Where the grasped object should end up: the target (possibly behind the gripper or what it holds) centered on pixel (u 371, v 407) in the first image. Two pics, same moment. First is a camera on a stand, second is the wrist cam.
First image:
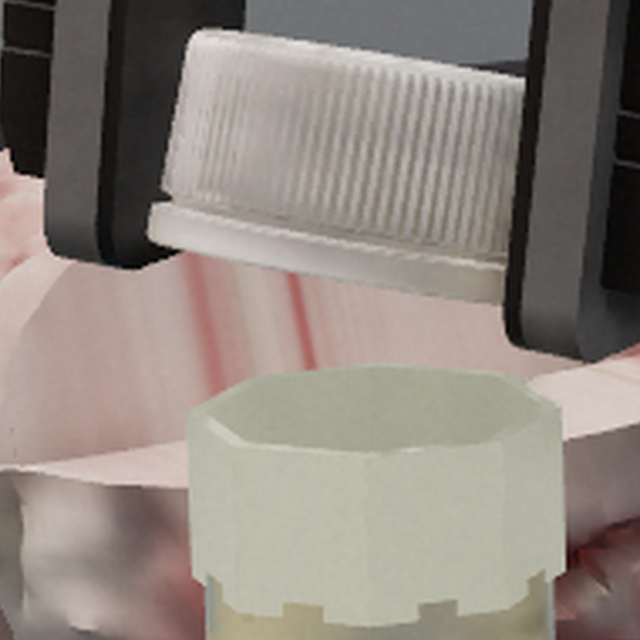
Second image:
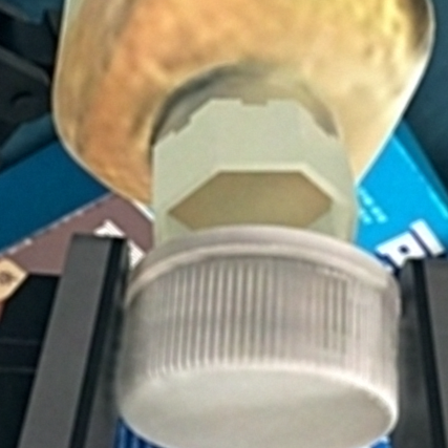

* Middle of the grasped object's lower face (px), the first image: (365, 275)
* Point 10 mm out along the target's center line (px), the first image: (367, 291)
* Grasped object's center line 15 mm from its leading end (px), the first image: (394, 97)
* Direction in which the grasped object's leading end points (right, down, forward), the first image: [-0.16, 0.98, 0.09]
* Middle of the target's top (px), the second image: (257, 242)
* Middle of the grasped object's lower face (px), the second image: (262, 298)
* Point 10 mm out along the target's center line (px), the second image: (262, 292)
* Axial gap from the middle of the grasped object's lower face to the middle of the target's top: 12 mm
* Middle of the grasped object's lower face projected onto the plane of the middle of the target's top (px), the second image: (256, 240)
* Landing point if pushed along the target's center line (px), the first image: (370, 408)
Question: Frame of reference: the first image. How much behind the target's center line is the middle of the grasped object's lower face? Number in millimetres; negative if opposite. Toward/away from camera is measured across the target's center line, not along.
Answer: 0
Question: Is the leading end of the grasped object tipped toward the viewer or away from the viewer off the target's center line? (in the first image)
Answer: Toward
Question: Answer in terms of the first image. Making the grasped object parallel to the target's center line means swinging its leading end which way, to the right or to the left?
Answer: Right
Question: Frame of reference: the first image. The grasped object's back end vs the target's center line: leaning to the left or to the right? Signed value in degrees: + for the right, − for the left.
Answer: 12
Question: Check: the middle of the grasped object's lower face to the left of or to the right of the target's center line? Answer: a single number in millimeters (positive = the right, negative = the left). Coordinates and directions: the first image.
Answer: 0
